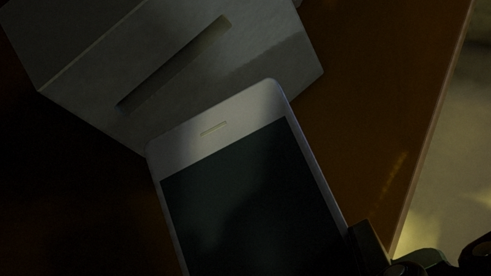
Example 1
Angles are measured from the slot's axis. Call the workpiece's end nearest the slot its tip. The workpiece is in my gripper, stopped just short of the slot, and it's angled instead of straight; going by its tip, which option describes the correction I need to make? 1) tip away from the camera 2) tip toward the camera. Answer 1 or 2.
1
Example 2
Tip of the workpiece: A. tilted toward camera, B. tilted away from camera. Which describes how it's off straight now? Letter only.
A
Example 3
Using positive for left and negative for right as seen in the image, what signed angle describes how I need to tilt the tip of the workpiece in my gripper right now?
15°
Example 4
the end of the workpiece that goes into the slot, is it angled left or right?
right
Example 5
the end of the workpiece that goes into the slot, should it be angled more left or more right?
left
